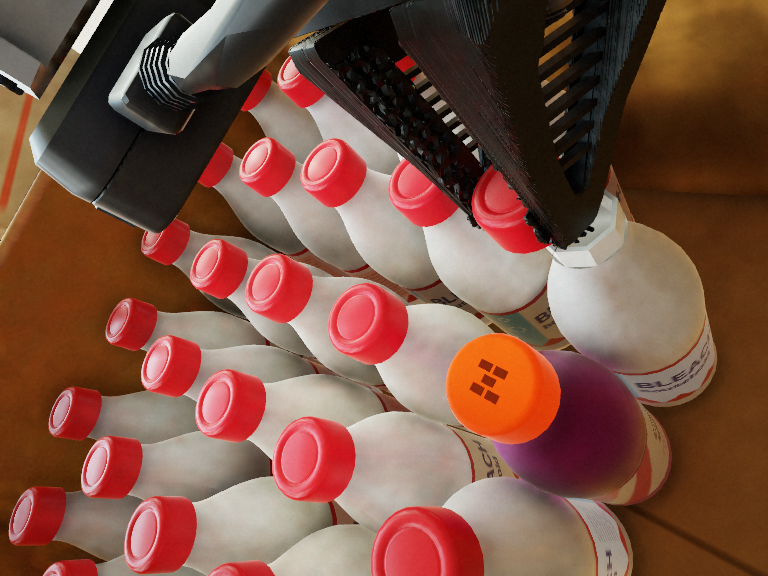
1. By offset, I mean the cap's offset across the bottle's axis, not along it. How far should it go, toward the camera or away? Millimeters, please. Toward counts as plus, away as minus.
+7 mm
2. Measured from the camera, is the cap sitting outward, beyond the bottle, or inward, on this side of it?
Outward
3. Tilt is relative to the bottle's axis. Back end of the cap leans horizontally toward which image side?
Left
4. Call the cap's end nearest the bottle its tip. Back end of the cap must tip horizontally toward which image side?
Right
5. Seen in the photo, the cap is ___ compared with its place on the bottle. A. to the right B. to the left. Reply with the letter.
B
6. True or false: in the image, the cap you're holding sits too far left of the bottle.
True
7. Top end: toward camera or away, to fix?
toward
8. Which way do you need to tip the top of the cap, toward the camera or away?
toward
